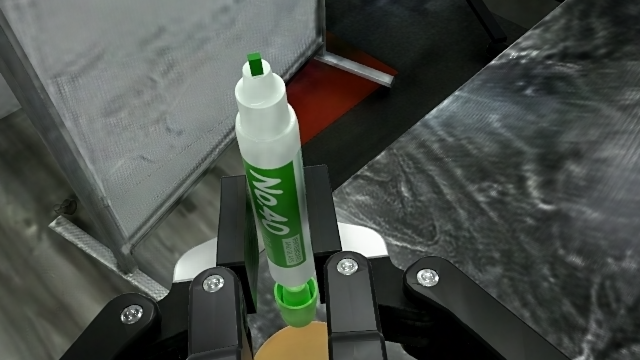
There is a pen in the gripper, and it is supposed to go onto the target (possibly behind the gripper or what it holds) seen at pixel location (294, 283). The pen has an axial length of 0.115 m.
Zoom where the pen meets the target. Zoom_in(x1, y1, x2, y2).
zoom_in(230, 220, 330, 320)
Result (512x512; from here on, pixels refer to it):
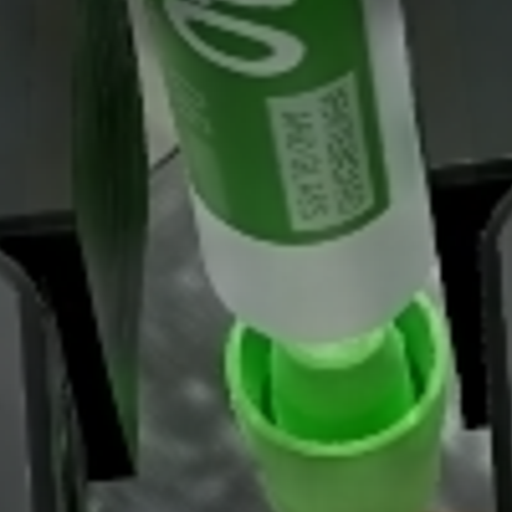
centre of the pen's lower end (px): [320, 238]
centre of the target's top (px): [332, 322]
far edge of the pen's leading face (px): [306, 132]
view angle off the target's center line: 28°
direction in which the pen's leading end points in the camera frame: [0.03, 0.54, 0.84]

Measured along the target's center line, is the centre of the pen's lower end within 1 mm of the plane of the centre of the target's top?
no
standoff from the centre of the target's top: 15.1 mm
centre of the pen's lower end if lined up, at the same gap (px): [321, 230]
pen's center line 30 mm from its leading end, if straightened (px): [293, 23]
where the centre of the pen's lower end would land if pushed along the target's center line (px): [332, 329]

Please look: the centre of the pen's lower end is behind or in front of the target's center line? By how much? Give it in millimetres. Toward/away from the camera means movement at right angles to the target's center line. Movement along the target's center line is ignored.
in front, 0.6 mm

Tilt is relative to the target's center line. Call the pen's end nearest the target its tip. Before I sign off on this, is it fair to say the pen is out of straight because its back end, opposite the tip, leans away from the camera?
No

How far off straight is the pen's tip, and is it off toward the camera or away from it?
5°, away from the camera
